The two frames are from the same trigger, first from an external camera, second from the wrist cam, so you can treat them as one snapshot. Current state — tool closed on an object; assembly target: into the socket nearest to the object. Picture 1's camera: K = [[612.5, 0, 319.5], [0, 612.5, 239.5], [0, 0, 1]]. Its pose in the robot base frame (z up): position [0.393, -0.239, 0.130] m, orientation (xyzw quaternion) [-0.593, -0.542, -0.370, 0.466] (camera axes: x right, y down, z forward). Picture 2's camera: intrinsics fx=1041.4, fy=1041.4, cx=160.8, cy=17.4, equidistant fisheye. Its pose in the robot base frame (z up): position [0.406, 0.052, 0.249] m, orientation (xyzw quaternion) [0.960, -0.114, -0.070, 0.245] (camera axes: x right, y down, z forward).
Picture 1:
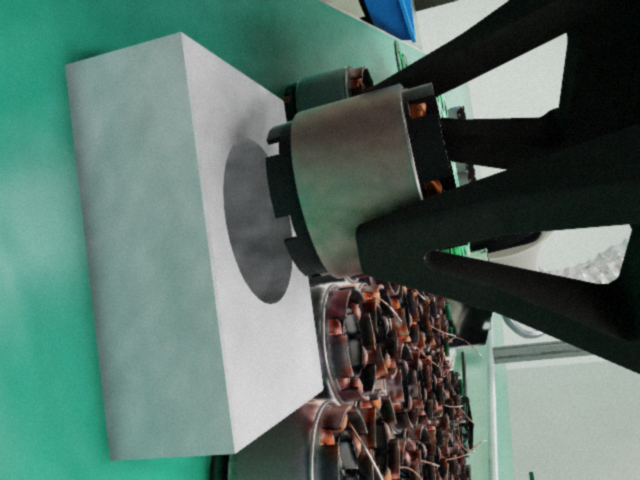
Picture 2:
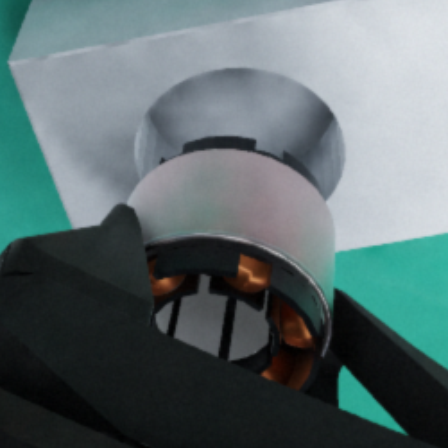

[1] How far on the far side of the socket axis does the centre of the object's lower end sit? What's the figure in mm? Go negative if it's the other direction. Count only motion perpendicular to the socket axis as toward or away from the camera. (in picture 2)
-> 6.1

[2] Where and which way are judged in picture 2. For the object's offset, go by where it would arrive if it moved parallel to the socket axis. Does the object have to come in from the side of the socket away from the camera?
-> Yes

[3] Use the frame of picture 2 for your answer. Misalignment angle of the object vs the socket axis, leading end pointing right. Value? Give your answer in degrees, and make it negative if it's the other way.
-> 4

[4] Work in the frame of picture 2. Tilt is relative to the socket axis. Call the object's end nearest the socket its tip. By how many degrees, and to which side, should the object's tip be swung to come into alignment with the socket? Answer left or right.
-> 4 degrees, left

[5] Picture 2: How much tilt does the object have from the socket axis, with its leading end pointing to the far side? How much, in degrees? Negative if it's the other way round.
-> 2

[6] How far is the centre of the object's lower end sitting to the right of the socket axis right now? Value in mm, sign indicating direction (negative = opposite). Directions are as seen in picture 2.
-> -1.3
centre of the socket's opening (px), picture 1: (262, 220)
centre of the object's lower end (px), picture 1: (295, 202)
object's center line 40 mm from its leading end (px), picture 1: (446, 165)
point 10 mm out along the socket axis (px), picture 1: (295, 215)
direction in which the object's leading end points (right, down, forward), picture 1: [-0.95, 0.21, 0.24]
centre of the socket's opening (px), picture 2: (239, 157)
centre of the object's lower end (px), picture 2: (232, 214)
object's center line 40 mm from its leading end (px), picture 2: (210, 347)
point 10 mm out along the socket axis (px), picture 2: (239, 185)
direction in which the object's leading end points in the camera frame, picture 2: [0.15, -0.46, 0.88]
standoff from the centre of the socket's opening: 12.4 mm
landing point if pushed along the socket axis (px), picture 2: (233, 179)
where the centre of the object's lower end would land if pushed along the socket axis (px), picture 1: (252, 209)

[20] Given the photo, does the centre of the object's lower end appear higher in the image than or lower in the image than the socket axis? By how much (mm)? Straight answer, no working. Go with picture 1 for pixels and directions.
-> higher, 3.4 mm

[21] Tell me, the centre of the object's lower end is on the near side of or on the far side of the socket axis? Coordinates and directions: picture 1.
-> near side
